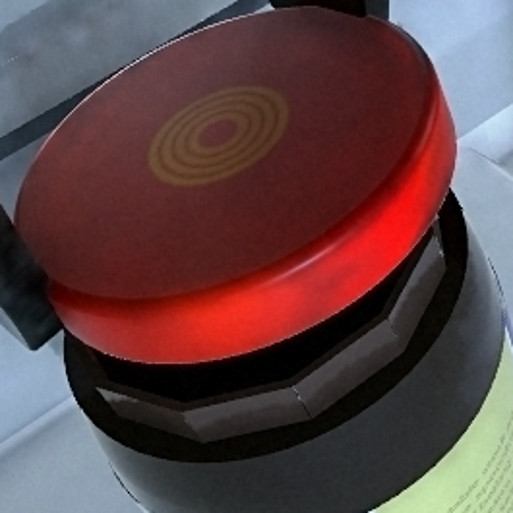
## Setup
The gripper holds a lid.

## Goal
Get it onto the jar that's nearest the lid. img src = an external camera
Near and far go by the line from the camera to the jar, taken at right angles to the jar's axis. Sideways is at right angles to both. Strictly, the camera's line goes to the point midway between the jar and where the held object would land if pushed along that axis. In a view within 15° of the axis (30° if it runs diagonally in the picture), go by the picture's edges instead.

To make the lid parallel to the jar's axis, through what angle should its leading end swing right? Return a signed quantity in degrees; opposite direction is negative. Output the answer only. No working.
-1

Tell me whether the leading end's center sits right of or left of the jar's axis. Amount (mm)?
right, 3.9 mm

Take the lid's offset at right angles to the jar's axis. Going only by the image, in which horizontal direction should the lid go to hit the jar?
Leftward

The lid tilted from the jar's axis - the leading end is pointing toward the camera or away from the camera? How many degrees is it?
toward, 1°

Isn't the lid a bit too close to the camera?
No

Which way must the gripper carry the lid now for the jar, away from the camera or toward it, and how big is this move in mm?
Toward the camera, 5.1 mm.

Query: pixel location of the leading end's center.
(247, 189)

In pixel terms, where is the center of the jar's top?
(244, 241)

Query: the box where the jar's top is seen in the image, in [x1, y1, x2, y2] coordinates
[62, 115, 430, 408]

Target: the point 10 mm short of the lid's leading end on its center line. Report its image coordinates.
(220, 138)

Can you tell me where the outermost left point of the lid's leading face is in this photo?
(47, 291)

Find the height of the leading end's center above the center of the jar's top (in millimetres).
4.5 mm

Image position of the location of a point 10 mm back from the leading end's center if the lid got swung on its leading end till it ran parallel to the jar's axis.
(222, 138)

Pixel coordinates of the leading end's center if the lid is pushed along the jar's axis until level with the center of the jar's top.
(257, 210)
